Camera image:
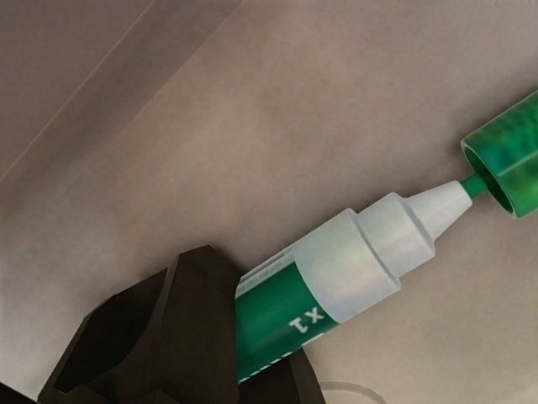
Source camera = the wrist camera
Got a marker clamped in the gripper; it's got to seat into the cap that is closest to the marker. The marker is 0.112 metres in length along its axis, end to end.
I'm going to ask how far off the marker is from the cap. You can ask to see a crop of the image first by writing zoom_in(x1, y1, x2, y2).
zoom_in(288, 120, 538, 370)
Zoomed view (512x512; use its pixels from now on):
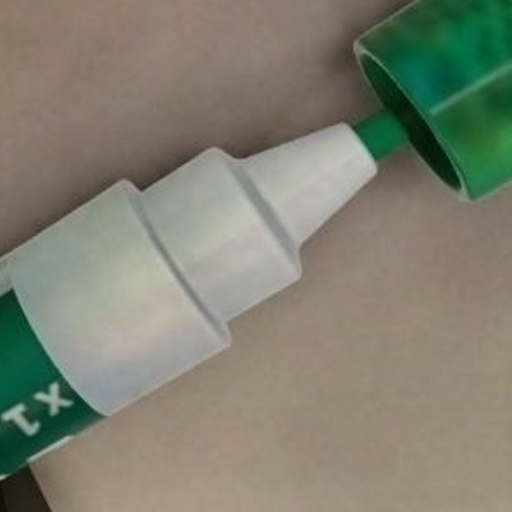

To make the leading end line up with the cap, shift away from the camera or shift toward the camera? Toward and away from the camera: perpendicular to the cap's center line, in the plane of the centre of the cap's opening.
Away

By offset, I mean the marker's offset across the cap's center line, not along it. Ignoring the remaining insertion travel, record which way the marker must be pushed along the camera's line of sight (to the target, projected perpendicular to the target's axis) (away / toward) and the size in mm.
Away, 2.2 mm

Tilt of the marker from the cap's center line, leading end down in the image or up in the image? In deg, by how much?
Up, 1 degree

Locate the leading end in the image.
(399, 122)

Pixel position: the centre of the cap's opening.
(408, 121)

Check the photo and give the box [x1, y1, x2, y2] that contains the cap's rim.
[360, 54, 459, 190]

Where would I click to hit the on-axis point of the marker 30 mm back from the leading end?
(102, 305)

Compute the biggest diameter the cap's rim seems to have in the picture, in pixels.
166 px

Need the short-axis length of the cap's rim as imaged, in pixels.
24 px

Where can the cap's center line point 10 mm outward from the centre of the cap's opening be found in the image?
(305, 183)

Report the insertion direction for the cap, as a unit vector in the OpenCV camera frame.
[0.80, -0.54, -0.24]

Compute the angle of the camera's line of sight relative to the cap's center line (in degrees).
82 degrees

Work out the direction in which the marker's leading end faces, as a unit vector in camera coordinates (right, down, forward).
[0.80, -0.55, -0.23]

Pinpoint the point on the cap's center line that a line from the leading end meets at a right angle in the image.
(398, 127)

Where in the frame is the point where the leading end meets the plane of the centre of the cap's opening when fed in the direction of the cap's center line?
(409, 116)

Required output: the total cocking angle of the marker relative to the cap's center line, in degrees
1 degree

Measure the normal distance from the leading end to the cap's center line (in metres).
0.0022 m
